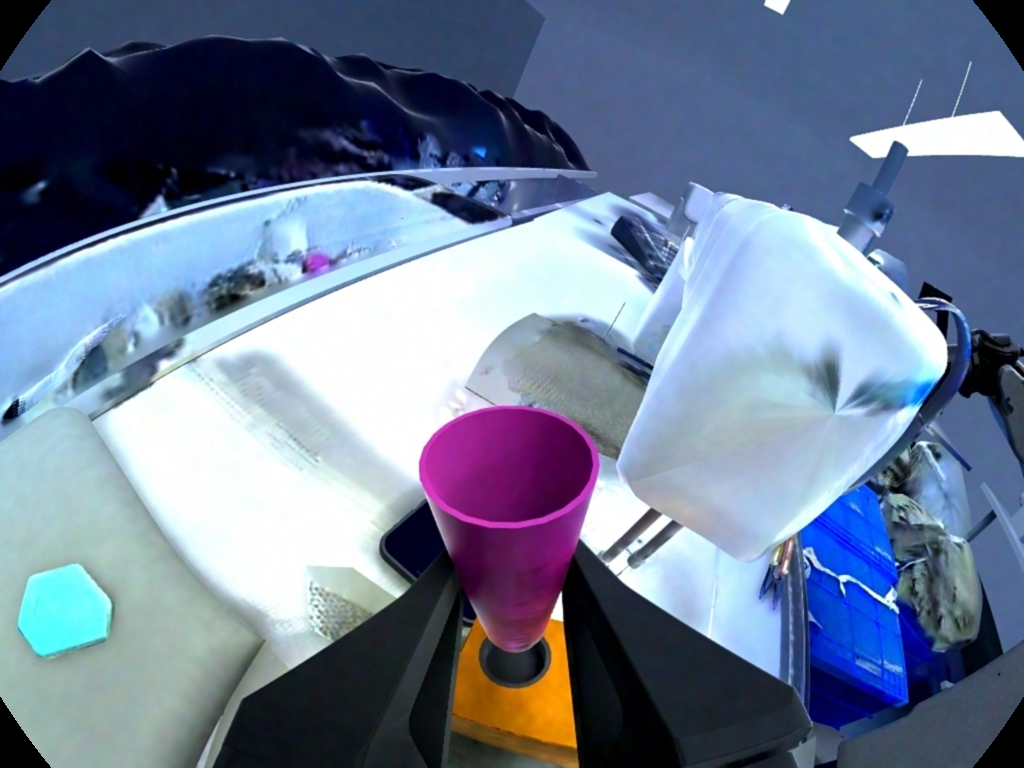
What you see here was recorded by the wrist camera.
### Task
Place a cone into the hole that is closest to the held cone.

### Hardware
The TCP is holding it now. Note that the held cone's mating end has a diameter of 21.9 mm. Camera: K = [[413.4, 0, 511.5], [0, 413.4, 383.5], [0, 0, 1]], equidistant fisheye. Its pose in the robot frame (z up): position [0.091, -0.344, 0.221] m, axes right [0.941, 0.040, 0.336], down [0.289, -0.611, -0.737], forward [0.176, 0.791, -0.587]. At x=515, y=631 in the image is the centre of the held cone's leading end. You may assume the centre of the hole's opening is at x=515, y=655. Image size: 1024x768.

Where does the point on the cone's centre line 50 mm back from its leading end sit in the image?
x=513, y=555
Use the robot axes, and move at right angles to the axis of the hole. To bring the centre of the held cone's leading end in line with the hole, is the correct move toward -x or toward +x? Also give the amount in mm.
0 mm
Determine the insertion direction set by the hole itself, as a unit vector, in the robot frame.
[0.33, -0.09, -0.94]
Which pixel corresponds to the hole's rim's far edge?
x=515, y=629
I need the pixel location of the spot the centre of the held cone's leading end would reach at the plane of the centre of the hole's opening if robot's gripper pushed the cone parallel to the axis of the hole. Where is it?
x=514, y=656
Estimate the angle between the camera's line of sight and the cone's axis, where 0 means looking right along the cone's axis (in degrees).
24°
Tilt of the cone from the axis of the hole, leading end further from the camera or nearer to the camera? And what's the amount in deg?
0°
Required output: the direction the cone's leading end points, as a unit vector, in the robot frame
[0.35, -0.10, -0.93]
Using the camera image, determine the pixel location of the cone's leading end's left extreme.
x=489, y=630
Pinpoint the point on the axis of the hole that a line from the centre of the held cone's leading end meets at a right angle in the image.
x=515, y=630
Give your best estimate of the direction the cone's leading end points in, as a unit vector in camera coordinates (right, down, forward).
[0.02, 0.85, 0.53]
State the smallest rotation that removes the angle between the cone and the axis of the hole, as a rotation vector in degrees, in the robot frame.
[0, 1, 0]
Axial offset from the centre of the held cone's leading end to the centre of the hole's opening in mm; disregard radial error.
28 mm
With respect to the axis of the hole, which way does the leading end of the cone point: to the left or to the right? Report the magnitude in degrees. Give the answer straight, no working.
Right, 1°
